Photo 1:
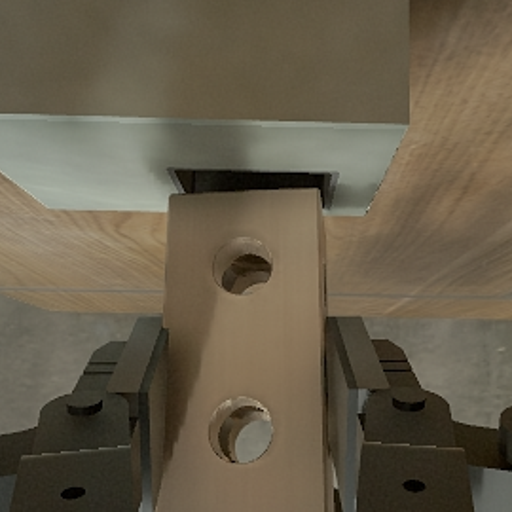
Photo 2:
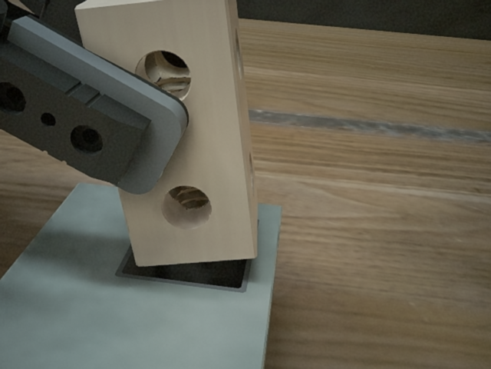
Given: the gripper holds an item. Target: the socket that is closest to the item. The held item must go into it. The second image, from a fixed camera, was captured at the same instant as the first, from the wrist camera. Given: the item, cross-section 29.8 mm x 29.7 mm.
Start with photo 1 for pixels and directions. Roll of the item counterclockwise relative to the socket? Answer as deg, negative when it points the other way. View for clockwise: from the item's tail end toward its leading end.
6
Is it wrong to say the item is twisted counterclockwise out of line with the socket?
No
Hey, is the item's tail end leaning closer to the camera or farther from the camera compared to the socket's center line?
Closer
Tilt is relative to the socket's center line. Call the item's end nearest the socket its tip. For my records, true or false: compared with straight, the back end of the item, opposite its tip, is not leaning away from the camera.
True
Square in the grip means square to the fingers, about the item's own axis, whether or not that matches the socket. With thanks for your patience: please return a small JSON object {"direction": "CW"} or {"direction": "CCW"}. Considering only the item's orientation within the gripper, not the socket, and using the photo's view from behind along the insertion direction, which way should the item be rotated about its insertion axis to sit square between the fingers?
{"direction": "CW"}
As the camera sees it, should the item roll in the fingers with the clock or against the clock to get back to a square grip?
with the clock
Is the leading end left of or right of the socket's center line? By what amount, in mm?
Left, 0.4 mm
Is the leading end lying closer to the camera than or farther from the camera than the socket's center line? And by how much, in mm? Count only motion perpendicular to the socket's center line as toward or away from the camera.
Farther, 2.5 mm
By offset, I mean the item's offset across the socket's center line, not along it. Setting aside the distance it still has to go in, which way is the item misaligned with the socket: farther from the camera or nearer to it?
Farther
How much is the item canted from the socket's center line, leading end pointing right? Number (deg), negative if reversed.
-1
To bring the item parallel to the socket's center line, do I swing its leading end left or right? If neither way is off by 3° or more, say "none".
none
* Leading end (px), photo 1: (253, 217)
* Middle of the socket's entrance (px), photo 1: (255, 190)
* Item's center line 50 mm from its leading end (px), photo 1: (251, 461)
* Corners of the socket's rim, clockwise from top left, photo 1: (173, 169), (332, 173), (324, 208), (191, 205)
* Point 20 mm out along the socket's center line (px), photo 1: (253, 285)
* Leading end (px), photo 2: (202, 231)
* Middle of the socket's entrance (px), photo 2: (193, 244)
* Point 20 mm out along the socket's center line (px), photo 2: (193, 181)
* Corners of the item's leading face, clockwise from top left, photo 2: (157, 207), (257, 199), (257, 259), (136, 268)
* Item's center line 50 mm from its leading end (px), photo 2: (170, 42)
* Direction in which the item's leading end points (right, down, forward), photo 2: [0.10, 0.89, 0.45]
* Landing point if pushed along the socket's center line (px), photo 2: (201, 247)
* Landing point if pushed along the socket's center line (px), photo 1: (254, 193)
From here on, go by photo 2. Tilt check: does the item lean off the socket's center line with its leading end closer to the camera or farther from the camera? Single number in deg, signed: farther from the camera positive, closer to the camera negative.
-4
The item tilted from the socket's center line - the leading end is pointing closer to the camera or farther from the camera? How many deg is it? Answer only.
Closer, 4°
